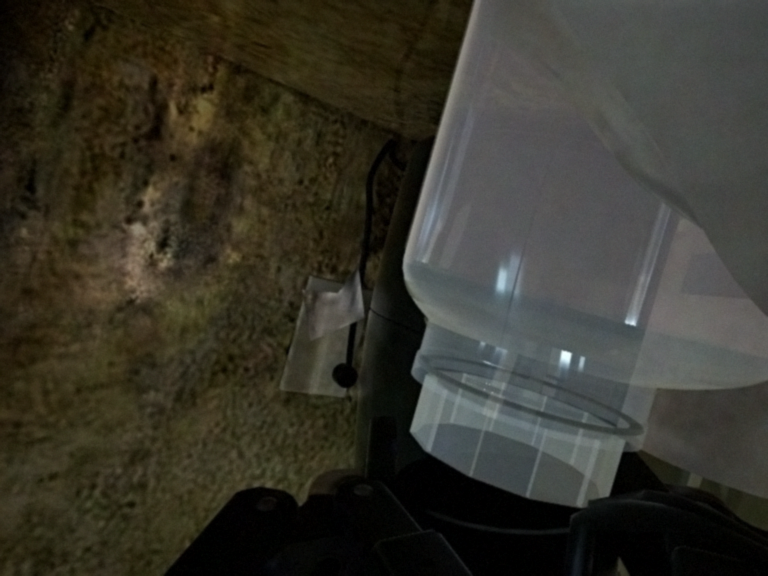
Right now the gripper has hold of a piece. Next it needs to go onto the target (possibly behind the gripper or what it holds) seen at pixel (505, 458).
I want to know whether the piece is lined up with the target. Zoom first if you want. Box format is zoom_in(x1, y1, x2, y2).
zoom_in(380, 216, 740, 576)
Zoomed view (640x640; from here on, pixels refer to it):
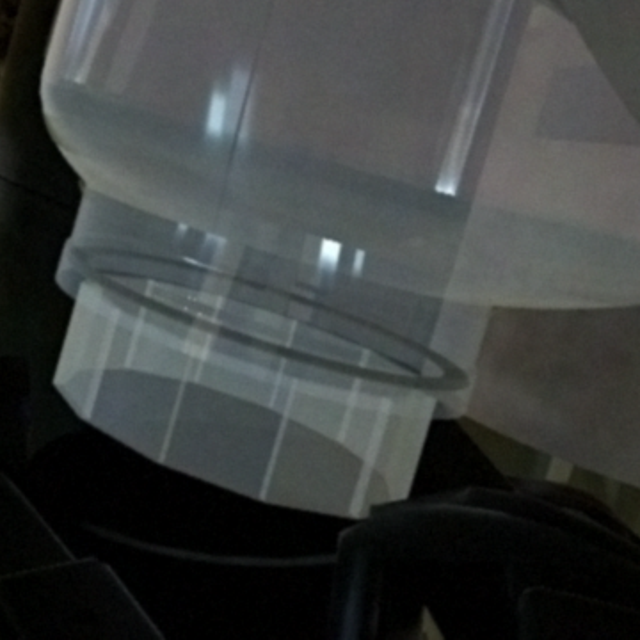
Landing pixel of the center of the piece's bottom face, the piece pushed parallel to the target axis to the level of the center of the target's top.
(231, 428)
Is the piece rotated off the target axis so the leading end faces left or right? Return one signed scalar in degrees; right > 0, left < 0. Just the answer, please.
-14
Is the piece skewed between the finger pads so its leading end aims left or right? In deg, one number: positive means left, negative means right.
0
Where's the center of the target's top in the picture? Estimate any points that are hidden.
(223, 430)
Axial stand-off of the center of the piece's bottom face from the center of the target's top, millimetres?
7.5 mm
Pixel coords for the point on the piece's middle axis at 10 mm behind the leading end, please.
(214, 548)
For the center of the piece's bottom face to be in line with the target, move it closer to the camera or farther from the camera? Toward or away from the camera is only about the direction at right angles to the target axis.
closer
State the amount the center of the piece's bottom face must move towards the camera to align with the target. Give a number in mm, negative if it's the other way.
+2.7
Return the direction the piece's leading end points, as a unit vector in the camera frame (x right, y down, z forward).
[0.02, -1.00, -0.02]
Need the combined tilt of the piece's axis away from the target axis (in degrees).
14
